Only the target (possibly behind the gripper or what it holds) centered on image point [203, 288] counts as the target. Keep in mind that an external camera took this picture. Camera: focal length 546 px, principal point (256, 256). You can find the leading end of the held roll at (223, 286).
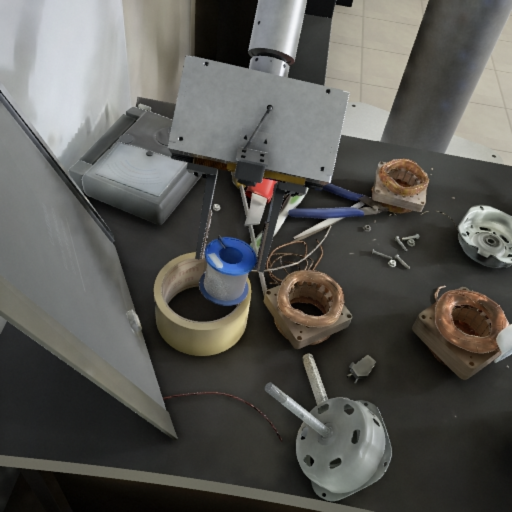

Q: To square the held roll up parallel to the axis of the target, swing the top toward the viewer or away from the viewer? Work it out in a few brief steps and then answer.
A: Lower end at (223, 286)
30 mm back along its center line: (228, 265)
If it were straight, that would be at (225, 267)
The difference has a component of 2.6 px away from the viewer
At about 0.81 px/mm, that's 2.6 / 0.81 = 3.2 mm
Its top leans asin(3.2 / 30) = 6° that way, so its lower end points toward the viewer
Final answer: Toward
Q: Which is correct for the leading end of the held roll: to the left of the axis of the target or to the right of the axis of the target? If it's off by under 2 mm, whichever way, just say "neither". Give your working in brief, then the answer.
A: Lower end at (223, 286), target at (203, 288)
Gap along the axis ≈ 7.5 mm
Pushed straight in, it lands at (223, 291)
Its miss has a component of 20.4 px to the right
Scale that way ≈ 1.0 px/mm
Offset = 20.4 / 1.0 = 20.4 mm
Final answer: Right
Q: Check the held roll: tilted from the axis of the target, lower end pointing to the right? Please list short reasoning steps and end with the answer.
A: Lower end at (223, 286)
30 mm back along its center line: (228, 265)
If it were straight, that would be at (225, 267)
The difference has a component of 2.9 px to the right
At about 1.05 px/mm, that's 2.9 / 1.05 = 2.8 mm
Its top leans asin(2.8 / 30) = 5° that way, so its lower end points to the left
Final answer: No
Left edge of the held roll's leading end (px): (198, 283)
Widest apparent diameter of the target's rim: 80 px
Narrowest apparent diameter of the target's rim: 63 px
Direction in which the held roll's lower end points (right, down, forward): [-0.20, 0.71, 0.67]
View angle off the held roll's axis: 44°
